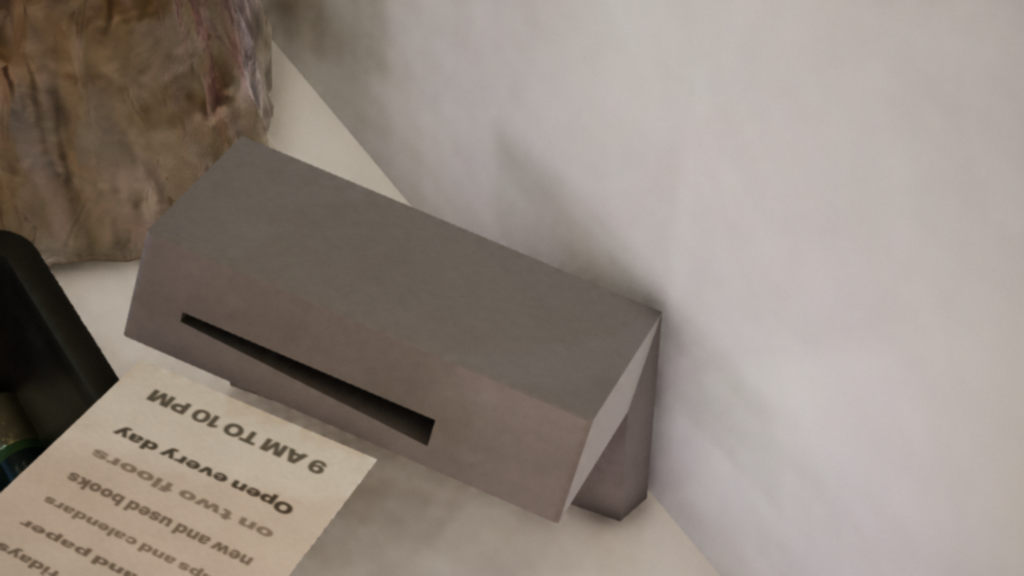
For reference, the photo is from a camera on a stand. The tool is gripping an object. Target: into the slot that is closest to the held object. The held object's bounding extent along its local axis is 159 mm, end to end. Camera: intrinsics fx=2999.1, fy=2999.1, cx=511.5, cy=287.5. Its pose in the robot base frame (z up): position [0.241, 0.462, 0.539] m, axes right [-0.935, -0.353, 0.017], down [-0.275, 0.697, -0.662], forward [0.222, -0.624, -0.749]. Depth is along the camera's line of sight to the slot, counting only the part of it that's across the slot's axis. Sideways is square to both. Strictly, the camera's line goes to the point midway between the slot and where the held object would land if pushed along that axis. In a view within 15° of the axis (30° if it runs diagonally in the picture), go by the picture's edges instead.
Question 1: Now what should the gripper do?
Swing the object's back end 5° away from the viewer, pivoting on its leading end. Move the object 2 mm to the right and 4 mm toward the viewer. Then slide it straight in.
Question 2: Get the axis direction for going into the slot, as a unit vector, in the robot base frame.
[0.00, -0.95, -0.33]
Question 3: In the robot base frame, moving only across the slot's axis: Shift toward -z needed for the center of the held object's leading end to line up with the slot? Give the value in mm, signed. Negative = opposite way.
-2
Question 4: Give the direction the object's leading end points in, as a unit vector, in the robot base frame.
[0.02, -0.91, -0.41]
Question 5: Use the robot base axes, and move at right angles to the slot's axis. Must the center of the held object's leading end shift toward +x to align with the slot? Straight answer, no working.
no
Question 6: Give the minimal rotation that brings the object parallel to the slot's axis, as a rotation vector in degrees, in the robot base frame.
[-5, 0, -1]
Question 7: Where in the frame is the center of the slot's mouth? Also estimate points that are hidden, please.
[306, 370]
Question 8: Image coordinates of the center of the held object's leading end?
[258, 409]
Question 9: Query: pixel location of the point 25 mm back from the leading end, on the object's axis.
[209, 462]
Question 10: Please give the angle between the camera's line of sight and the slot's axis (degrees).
37°
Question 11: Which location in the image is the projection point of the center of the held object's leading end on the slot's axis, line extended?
[276, 406]
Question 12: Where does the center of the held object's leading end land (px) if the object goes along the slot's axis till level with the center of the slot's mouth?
[288, 373]
